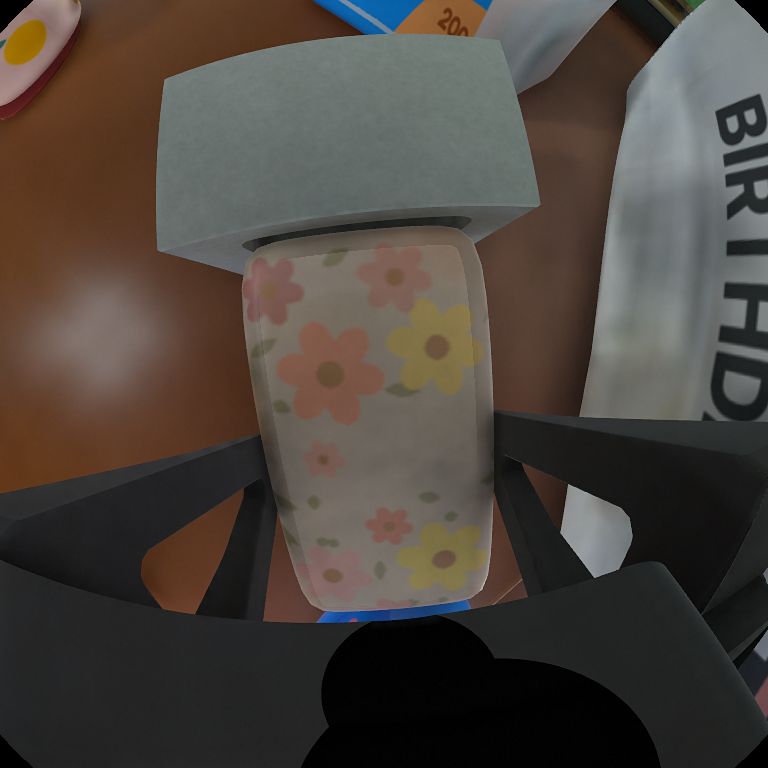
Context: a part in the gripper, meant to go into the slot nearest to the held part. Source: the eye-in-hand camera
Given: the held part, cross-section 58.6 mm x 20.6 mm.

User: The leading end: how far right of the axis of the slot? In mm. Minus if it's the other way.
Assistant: 0
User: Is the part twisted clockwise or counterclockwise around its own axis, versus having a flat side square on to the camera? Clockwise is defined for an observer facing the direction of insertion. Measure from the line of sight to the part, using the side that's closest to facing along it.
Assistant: counterclockwise
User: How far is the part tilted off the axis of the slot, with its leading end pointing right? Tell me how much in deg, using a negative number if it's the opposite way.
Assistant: 1
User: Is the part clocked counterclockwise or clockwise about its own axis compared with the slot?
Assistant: counterclockwise
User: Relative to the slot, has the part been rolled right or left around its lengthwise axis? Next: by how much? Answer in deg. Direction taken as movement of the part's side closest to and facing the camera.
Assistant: left, 2°
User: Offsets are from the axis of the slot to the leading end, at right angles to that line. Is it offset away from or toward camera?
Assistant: Toward
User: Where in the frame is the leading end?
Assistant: (356, 234)
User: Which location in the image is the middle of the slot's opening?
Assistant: (357, 233)
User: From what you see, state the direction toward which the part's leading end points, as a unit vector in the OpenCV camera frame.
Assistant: [-0.10, -0.98, -0.19]
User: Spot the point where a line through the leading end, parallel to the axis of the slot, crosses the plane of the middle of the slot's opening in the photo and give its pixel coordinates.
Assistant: (355, 227)
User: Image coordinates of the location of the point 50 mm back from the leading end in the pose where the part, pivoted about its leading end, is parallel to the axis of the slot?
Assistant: (379, 430)
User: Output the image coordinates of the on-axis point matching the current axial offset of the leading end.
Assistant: (357, 238)
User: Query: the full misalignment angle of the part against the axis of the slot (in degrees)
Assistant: 1°
